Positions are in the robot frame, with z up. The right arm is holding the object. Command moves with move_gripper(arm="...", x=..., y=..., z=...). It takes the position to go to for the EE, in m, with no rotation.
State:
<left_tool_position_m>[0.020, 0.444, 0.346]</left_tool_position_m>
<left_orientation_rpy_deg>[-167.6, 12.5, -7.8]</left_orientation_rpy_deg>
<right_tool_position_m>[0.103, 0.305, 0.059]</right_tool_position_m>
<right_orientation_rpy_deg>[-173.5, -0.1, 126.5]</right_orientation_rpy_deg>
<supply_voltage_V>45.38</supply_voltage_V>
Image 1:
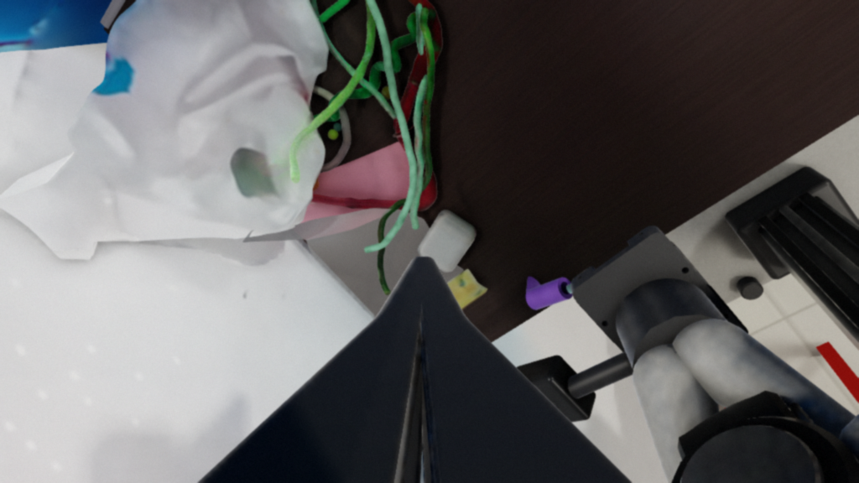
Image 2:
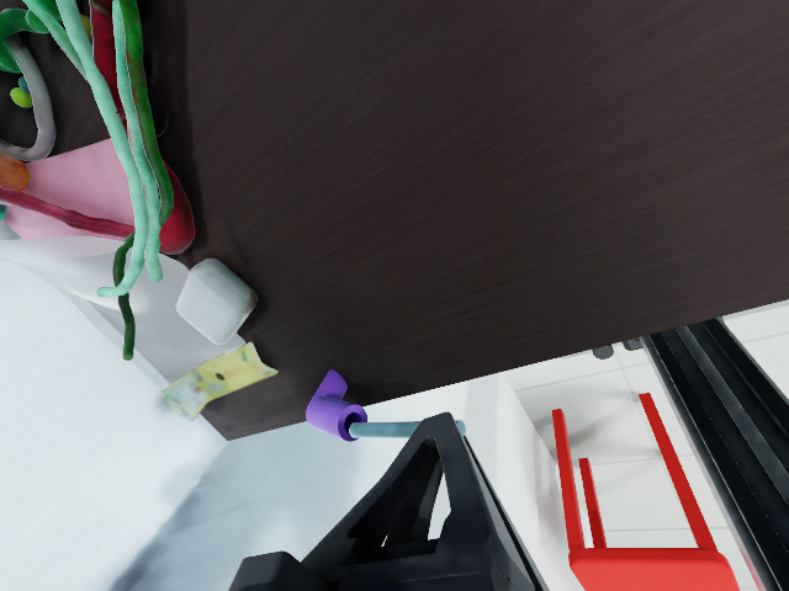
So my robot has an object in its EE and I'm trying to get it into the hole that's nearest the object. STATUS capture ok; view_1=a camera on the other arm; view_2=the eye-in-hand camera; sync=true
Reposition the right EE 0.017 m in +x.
move_gripper(arm="right", x=0.120, y=0.305, z=0.059)
